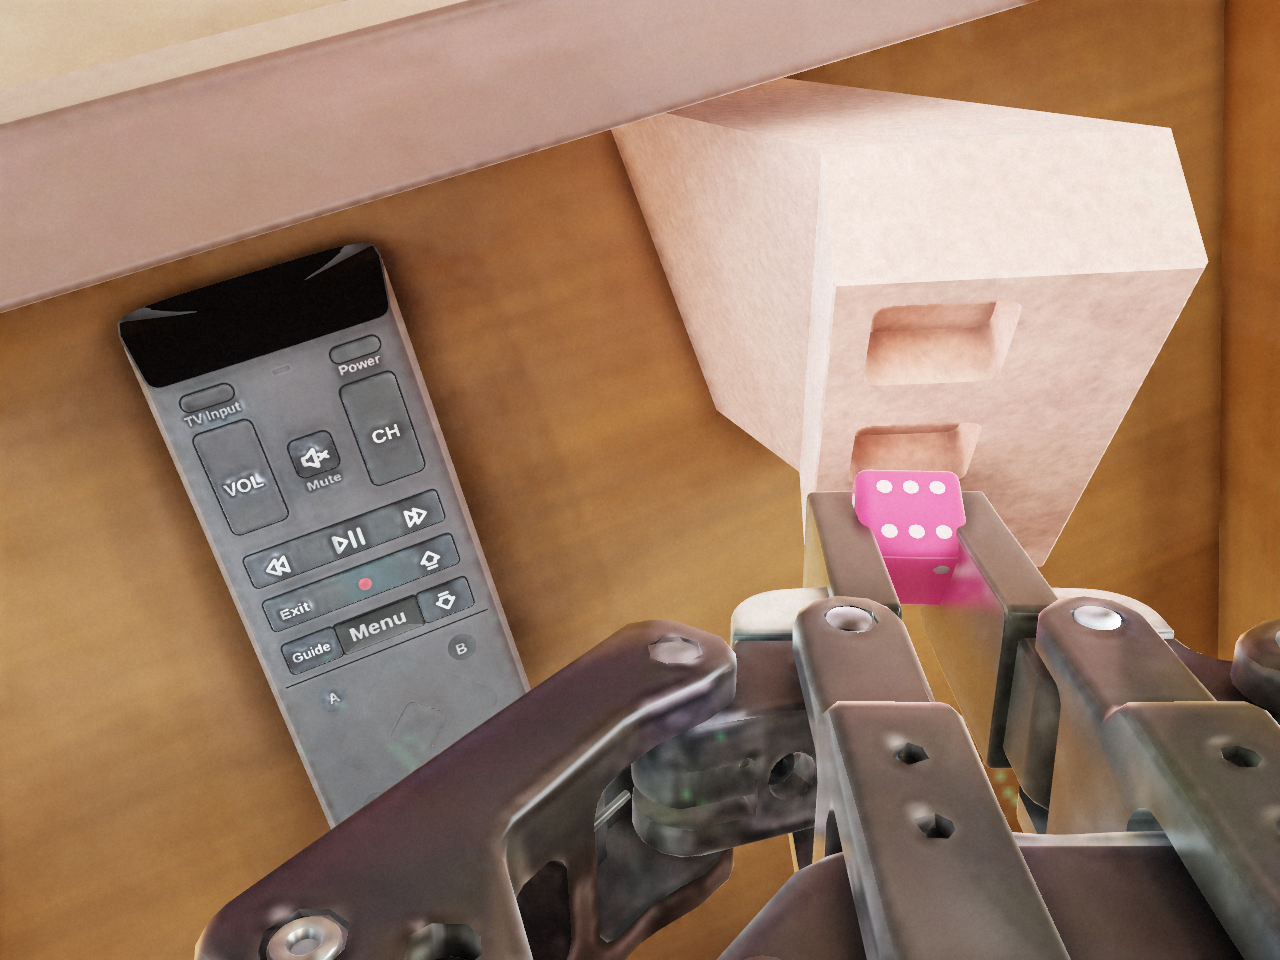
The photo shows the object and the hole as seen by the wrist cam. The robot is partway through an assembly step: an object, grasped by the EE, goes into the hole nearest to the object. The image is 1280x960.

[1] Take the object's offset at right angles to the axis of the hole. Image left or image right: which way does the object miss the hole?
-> Image left
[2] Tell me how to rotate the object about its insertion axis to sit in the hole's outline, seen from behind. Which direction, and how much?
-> Counterclockwise, 5 degrees
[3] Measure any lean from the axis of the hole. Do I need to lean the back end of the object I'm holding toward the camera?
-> No.
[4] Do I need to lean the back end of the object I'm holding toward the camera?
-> No.
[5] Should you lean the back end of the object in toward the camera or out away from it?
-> away
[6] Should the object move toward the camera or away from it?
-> away
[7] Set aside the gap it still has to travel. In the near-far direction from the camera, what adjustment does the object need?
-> Move it farther from the camera.
